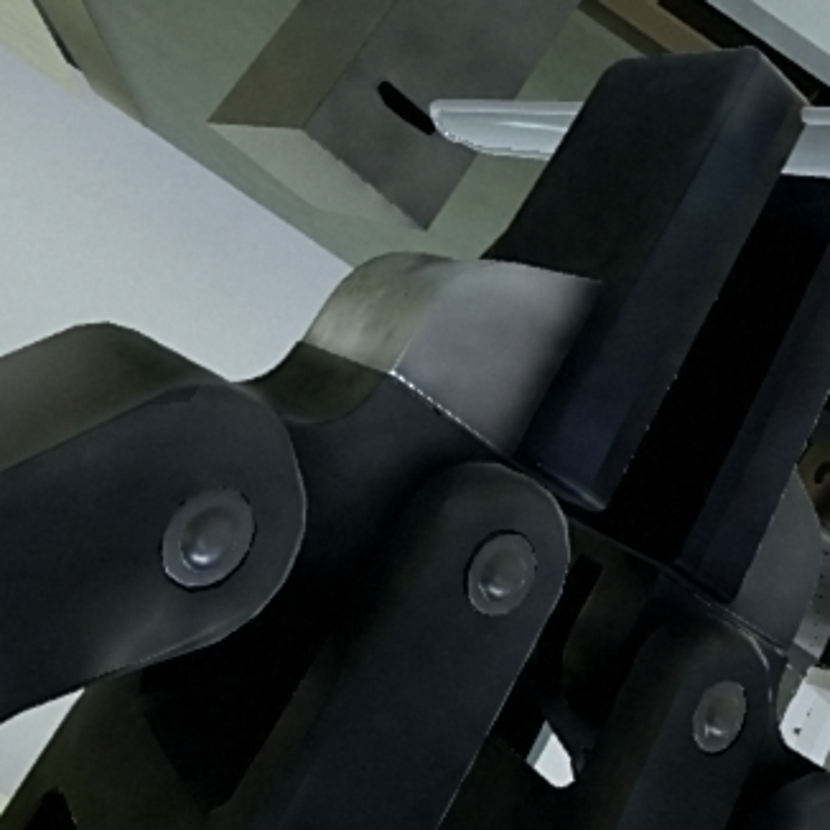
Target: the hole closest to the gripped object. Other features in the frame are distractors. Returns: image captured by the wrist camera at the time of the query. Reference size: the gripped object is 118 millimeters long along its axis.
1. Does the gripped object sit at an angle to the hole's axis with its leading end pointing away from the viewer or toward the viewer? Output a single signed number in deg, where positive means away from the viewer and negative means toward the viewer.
-0.6

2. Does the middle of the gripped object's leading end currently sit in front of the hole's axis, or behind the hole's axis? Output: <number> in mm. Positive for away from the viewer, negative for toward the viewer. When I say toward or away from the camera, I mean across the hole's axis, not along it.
-3.0

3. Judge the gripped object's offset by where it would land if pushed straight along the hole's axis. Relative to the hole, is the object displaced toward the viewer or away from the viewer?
Toward the viewer

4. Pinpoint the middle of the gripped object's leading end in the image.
(444, 128)

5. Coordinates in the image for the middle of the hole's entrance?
(406, 109)

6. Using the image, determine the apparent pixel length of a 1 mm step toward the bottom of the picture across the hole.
6.8

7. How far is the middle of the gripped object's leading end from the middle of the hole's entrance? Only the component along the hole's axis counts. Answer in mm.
17.4 mm

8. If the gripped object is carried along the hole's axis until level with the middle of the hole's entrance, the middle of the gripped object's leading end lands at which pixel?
(387, 125)

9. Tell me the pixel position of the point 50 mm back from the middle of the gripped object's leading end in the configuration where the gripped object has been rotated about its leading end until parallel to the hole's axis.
(698, 141)

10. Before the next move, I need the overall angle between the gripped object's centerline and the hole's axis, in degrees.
0.6°
